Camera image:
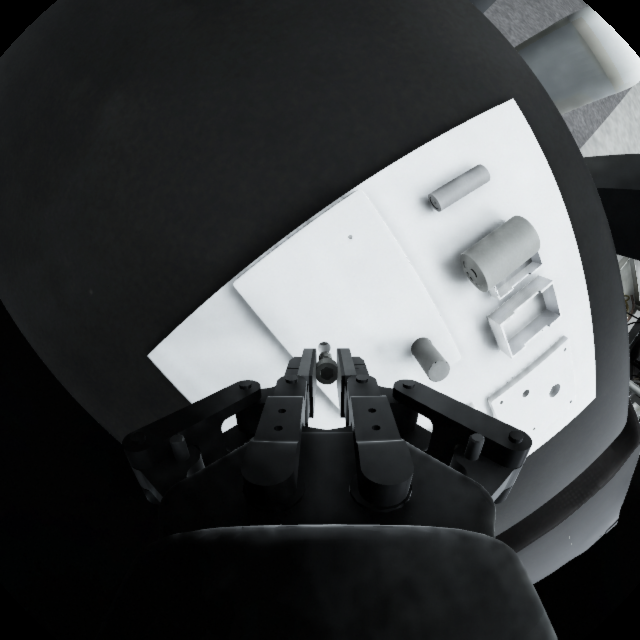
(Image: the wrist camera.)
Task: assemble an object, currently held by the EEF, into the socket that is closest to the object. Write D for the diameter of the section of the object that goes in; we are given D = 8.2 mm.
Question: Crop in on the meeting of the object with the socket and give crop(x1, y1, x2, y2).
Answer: crop(270, 310, 370, 410)
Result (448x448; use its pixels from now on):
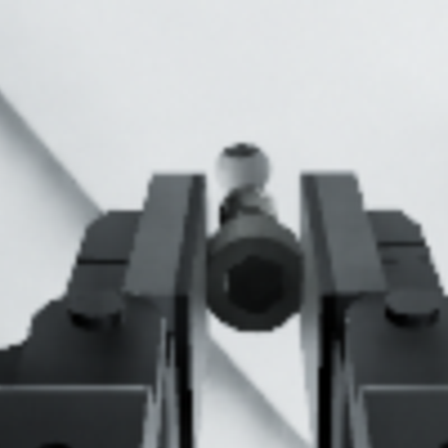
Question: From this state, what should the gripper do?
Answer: Tilt the object's rear end 9 deg to the far side, pivoting on its leading end. Shift the object 4.6 mm to the far side. Then push it straight in.
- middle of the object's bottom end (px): [248, 212]
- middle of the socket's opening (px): [242, 170]
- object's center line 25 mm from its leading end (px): [254, 276]
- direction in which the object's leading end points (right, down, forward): [-0.01, -0.18, 0.98]
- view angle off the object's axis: 18 deg
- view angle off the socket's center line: 26 deg
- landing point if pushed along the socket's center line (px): [243, 143]
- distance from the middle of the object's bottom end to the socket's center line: 4.6 mm
